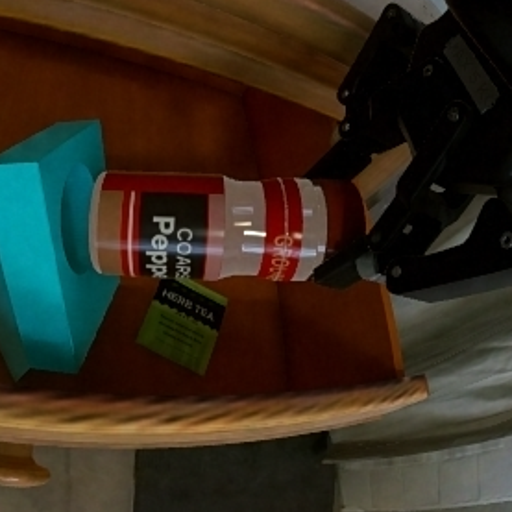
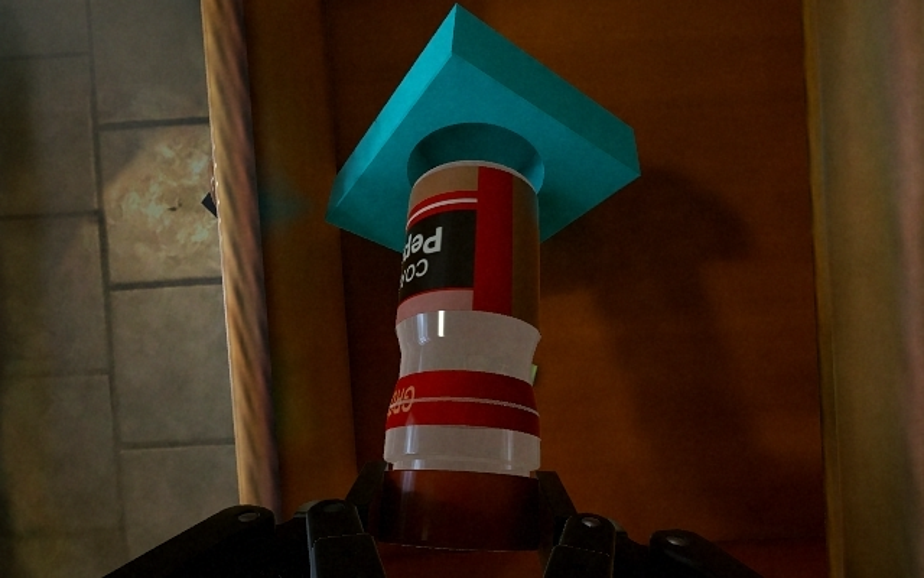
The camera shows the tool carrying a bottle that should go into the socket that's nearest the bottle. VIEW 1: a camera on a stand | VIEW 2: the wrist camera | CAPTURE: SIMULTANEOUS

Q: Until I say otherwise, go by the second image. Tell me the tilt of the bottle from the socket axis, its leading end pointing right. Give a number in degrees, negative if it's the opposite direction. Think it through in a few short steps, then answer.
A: Leading end at (474, 196)
50 mm back along its center line: (468, 307)
If it were straight, that would be at (468, 300)
The difference has a component of 1.2 px right
At about 2.68 px/mm, that's 1.2 / 2.68 = 0.4 mm
Its rear end leans asin(0.4 / 50) = 0° that way
Answer: 0
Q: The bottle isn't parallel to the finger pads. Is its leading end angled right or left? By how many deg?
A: 0 degrees
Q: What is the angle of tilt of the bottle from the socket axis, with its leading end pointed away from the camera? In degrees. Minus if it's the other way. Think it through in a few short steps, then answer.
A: Leading end at (474, 196)
50 mm back along its center line: (468, 307)
If it were straight, that would be at (468, 300)
The difference has a component of 7.5 px away from the camera
At about 1.3 px/mm, that's 7.5 / 1.3 = 5.8 mm
Its rear end leans asin(5.8 / 50) = 7° that way, so its leading end points toward the camera
Answer: -7
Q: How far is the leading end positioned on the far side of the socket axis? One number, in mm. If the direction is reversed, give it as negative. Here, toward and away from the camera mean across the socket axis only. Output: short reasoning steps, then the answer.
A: The second image: leading end at (474, 196), socket at (475, 176)
The first image: leading end at (98, 222), socket at (81, 219)
Let g be the gap along the axis, d the offset away from the second image's camera, and s the offset to the right in the second image
s ≈ 0.1 mm
In the second image it looks 8.2 mm out along the axis: 0.73 g + 0.68 d = 8.2
In the first image it looks 8.7 mm out along the axis: 0.94 g + 0.28 d + 0.18 s = 8.7
Solving: g = 8.3 mm, d = 3.2 mm
Answer: 3.2
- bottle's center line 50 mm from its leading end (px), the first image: (196, 226)
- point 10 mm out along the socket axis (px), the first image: (100, 218)
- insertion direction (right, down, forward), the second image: [0.06, -0.86, 0.51]
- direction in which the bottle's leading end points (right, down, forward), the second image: [0.05, -0.91, 0.41]
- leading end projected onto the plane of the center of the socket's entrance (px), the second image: (475, 181)
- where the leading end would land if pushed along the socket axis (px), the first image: (83, 222)
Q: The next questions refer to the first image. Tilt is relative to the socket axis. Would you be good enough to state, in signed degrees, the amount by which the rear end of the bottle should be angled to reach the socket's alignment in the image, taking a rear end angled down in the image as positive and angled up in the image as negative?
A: -3°
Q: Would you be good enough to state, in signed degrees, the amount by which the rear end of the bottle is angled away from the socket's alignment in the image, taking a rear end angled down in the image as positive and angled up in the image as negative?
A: +3°
